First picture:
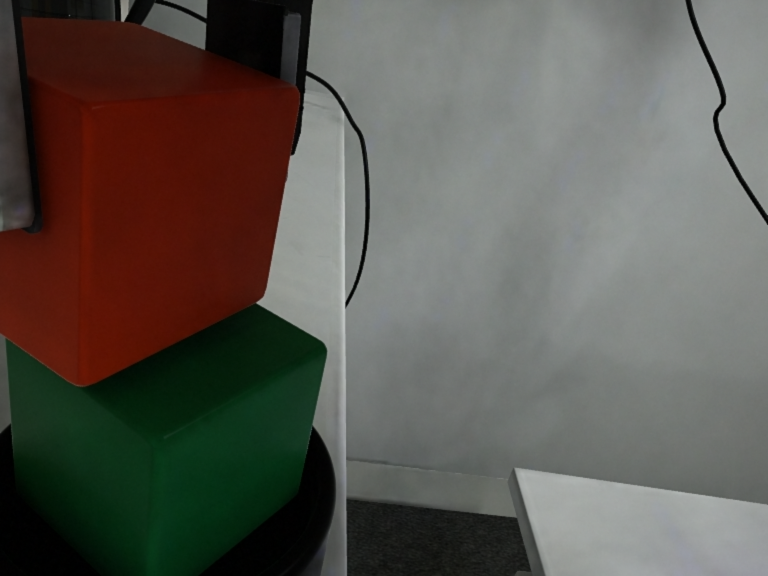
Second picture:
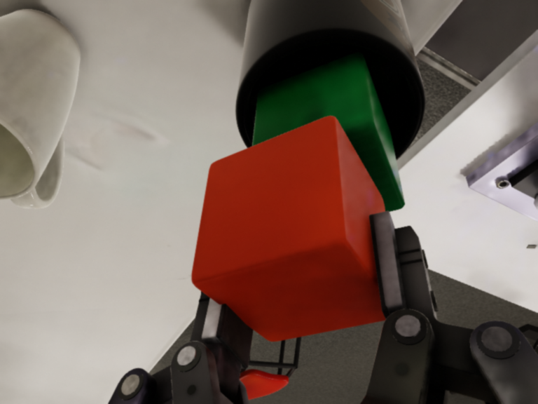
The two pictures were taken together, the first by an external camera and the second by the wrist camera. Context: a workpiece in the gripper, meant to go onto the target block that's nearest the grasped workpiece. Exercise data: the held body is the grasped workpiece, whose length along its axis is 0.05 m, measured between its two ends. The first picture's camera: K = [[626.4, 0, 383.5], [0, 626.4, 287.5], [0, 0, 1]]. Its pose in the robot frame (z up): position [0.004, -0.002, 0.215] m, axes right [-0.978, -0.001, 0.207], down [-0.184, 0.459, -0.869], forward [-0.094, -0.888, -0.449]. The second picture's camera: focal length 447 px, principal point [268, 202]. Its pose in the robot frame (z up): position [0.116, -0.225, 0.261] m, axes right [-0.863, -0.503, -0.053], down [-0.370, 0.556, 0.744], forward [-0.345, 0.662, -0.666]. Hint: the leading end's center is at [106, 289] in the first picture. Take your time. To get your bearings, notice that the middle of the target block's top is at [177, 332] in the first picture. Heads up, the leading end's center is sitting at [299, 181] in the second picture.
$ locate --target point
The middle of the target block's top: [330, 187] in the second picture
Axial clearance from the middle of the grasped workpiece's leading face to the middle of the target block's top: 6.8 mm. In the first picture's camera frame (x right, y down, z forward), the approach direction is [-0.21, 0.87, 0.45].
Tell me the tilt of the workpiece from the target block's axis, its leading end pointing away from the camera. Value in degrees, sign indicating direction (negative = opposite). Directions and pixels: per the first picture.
+2
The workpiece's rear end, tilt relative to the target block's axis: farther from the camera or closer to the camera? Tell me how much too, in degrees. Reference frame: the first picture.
Closer, 2°
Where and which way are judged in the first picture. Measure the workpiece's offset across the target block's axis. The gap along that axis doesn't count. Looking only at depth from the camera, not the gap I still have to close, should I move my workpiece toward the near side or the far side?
Toward the near side.
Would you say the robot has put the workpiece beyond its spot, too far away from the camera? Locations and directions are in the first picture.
Yes
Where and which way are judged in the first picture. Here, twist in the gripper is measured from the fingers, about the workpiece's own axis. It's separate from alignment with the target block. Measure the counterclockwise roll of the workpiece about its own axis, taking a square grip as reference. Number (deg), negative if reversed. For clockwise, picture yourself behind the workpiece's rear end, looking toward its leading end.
+7
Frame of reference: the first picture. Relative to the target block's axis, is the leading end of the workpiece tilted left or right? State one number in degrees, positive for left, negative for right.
+1
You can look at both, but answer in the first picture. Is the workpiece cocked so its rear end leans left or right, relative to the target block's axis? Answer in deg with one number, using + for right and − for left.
+1
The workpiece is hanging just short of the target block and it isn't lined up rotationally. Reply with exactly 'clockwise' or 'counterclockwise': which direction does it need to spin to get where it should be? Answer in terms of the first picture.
clockwise
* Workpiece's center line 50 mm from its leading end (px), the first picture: [113, 52]
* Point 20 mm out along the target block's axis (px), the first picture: [183, 252]
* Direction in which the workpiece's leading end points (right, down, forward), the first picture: [-0.23, 0.85, 0.47]
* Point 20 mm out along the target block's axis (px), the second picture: [333, 225]
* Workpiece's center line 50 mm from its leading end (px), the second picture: [300, 300]
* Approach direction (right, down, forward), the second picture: [0.05, -0.74, 0.67]
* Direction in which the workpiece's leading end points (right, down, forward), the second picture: [0.04, -0.77, 0.64]
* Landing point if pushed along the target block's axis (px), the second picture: [299, 168]
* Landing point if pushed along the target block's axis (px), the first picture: [105, 315]
